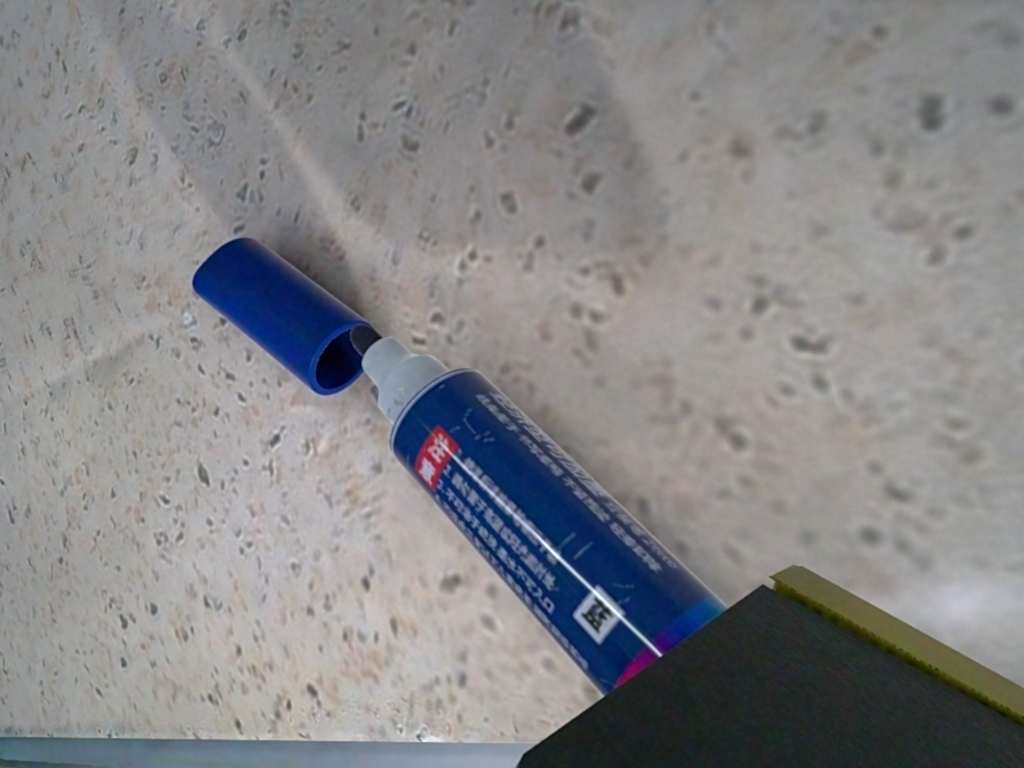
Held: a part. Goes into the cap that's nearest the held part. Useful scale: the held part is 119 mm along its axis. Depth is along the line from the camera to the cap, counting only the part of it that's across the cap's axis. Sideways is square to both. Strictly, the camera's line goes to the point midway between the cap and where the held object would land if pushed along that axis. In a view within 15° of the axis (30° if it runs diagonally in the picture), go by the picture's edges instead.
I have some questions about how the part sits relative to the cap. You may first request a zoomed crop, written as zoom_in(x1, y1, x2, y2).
zoom_in(230, 170, 520, 460)
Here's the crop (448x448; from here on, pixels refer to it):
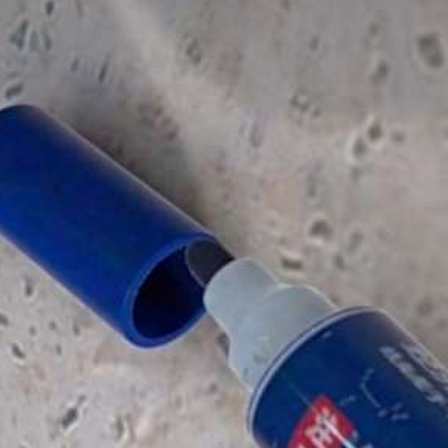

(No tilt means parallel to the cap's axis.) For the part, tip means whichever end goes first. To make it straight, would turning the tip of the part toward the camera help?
Yes

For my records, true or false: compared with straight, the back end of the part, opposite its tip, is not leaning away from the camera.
True

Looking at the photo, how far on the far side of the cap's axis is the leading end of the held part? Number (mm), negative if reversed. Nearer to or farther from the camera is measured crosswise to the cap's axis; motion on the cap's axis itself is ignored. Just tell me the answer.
-8.6
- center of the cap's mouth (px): (176, 292)
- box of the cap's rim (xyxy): [132, 244, 217, 338]

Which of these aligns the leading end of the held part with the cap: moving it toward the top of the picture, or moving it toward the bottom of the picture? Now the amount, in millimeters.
down, 5.3 mm

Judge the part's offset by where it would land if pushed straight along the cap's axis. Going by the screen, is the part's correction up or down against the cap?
The correction is down on the screen.
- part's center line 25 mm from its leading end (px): (330, 387)
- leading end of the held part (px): (193, 244)
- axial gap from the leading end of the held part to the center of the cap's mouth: 3.8 mm
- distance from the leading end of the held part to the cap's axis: 10.1 mm
